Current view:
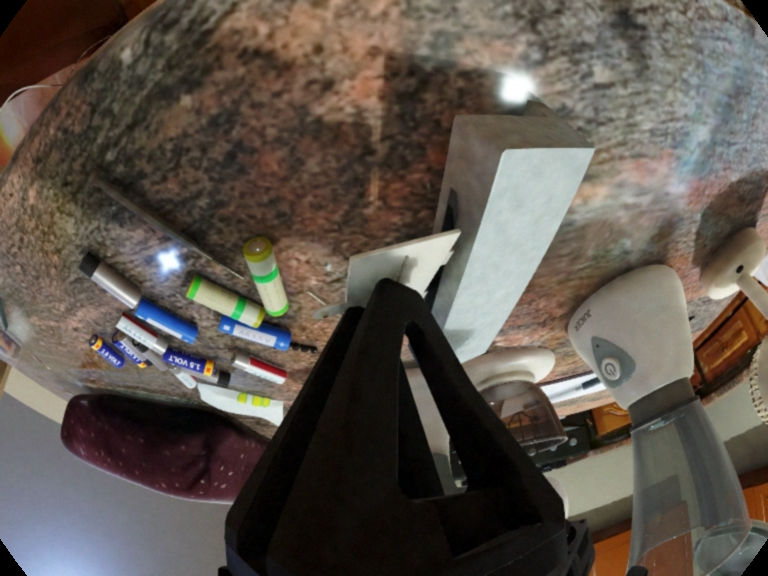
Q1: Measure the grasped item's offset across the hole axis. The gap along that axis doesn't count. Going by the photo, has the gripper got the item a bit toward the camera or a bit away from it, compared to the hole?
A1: A bit toward the camera, 2.6 mm.
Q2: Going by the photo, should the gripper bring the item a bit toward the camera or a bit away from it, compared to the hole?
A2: A bit away from the camera, 2.6 mm.
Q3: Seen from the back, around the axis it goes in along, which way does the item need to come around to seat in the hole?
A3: Counterclockwise
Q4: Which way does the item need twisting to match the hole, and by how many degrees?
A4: Counterclockwise, 14°
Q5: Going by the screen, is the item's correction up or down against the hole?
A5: The correction is up on the screen.
